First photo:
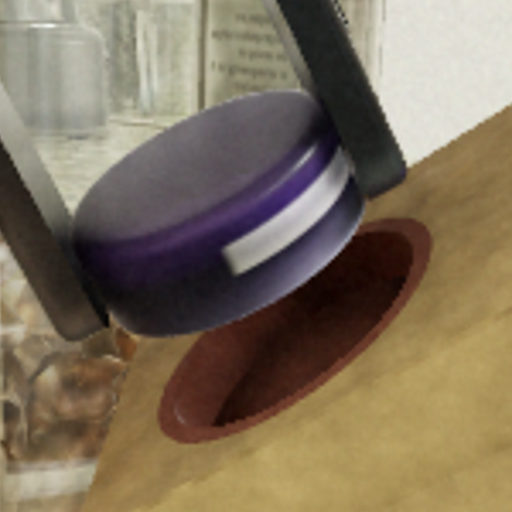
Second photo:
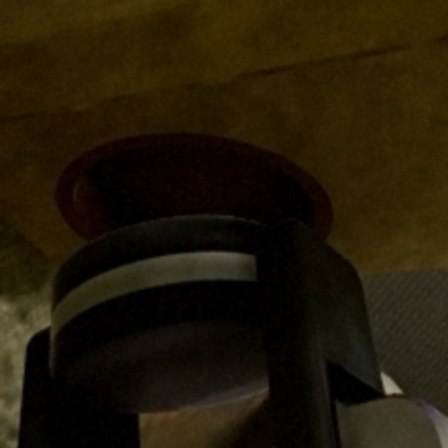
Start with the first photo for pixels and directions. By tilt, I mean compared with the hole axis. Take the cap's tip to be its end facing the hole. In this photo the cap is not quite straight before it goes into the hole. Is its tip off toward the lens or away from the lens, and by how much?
Away from the lens, 7°
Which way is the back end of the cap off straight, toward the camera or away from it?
Toward the camera, by 7°.
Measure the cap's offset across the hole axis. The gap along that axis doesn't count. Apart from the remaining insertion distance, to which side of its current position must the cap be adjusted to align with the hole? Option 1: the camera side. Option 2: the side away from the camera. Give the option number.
1
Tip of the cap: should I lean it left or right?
Right.
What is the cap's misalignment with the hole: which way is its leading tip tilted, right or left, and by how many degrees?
Left, 9 degrees
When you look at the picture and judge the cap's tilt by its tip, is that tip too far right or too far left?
The tip is too far left.
